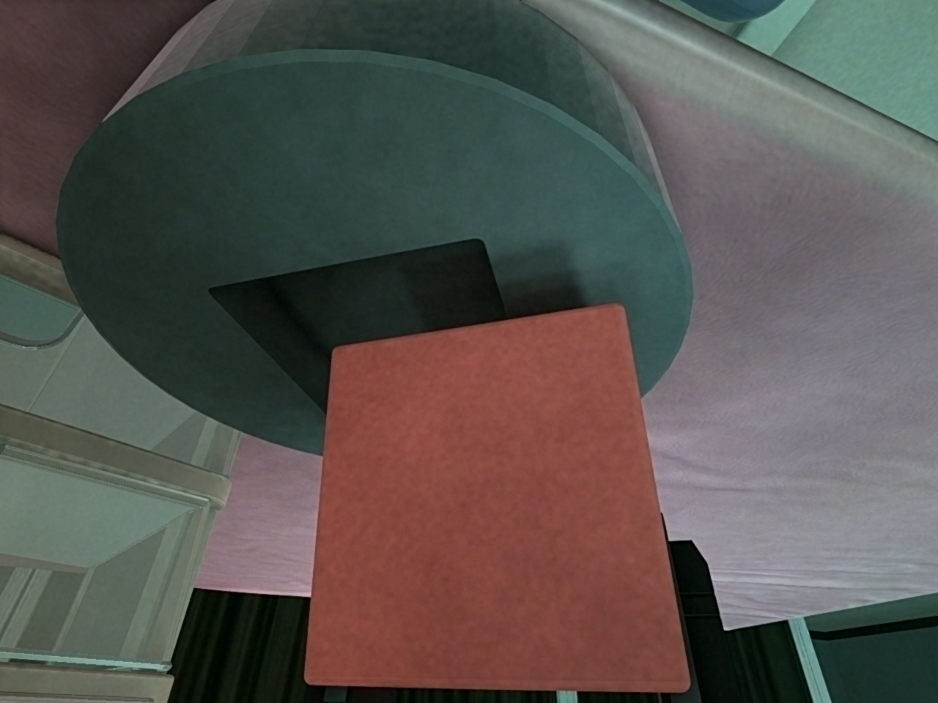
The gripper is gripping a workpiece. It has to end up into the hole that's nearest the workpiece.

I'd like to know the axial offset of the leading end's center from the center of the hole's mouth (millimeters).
10

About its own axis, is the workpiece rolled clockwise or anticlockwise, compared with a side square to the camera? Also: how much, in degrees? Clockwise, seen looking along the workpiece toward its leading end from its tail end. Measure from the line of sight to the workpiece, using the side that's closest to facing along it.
12 degrees anticlockwise

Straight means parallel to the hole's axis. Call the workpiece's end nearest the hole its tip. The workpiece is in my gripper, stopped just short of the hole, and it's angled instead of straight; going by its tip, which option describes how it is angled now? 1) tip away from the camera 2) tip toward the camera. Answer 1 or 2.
2

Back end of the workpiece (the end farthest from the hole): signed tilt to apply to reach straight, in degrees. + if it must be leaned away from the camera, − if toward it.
-12°

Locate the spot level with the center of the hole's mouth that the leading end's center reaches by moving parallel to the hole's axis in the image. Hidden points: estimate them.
[499, 349]

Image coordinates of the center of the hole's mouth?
[391, 353]

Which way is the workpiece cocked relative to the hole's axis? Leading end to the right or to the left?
Left

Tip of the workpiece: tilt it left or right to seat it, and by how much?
Right by 4°

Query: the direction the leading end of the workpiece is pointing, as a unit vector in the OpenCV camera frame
[-0.03, -0.91, 0.41]

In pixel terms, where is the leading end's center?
[500, 377]

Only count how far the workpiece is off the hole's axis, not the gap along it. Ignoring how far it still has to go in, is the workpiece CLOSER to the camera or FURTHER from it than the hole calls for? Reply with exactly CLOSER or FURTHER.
CLOSER

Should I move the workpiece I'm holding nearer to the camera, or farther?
I should move it farther.

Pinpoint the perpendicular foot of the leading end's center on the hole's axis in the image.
[387, 380]

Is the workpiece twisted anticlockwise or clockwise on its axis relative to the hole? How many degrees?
1 degree anticlockwise

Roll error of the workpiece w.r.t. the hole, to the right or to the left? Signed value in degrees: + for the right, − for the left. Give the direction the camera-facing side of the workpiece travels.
-1
